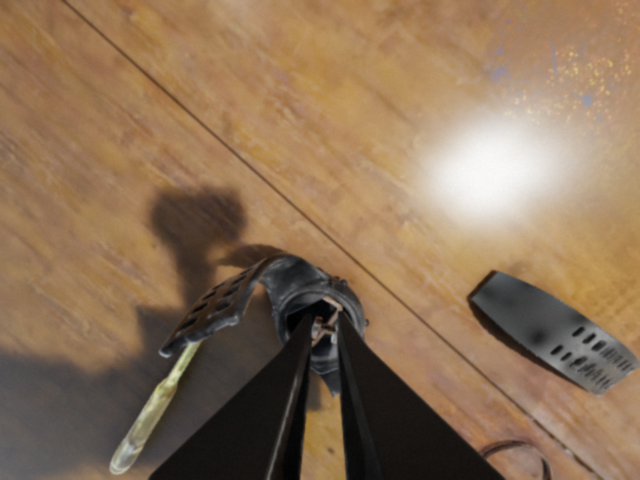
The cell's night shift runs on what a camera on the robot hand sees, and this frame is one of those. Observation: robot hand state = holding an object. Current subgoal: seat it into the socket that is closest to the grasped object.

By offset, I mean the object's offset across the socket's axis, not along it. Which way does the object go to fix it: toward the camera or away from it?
Away from the camera, 4 mm.
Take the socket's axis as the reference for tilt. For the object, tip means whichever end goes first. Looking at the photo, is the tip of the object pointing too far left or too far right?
It's pointing too far left.
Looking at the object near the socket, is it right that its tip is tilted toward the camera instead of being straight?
Yes
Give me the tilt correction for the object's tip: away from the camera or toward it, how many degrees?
Away from the camera, 21°
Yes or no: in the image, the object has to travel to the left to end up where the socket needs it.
Yes
